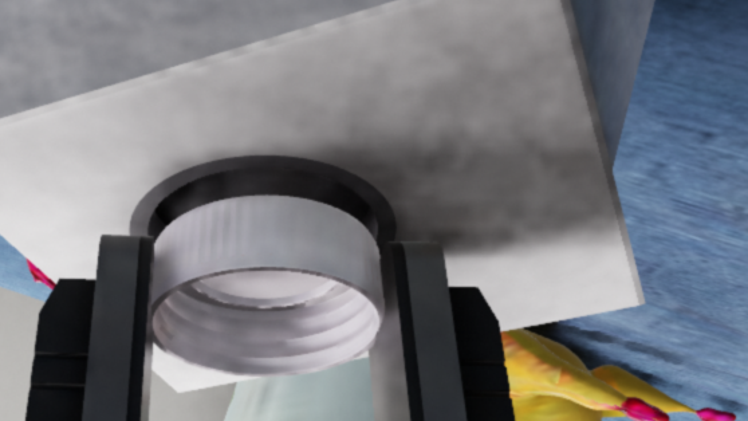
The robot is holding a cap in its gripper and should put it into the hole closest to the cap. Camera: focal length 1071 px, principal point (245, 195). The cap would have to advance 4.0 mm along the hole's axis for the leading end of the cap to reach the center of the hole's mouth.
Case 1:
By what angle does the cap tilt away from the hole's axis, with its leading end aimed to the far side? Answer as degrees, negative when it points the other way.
-1.4
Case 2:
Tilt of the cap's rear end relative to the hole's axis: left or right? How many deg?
0.2° left
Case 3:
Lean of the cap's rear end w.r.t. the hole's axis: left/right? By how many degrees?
0.2° left
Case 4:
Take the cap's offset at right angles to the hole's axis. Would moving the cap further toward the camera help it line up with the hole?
No
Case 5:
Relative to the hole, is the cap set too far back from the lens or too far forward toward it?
Too far forward toward the lens, 1.5 mm.
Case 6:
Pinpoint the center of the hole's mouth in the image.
(262, 235)
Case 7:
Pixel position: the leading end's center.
(264, 254)
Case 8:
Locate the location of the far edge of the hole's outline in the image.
(263, 293)
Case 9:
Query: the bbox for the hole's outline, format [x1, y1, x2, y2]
[148, 167, 377, 293]
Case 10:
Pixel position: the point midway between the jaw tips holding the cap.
(266, 312)
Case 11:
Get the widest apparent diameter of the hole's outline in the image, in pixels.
229
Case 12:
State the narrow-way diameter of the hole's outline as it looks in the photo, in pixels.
125
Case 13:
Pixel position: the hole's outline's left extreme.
(148, 237)
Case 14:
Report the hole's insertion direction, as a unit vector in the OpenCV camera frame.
[0.00, -0.82, 0.58]
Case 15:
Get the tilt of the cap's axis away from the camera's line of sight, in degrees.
59.3
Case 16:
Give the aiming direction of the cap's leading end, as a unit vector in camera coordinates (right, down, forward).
[0.00, -0.83, 0.56]
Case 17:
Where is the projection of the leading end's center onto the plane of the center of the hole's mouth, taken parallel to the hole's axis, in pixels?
(264, 230)
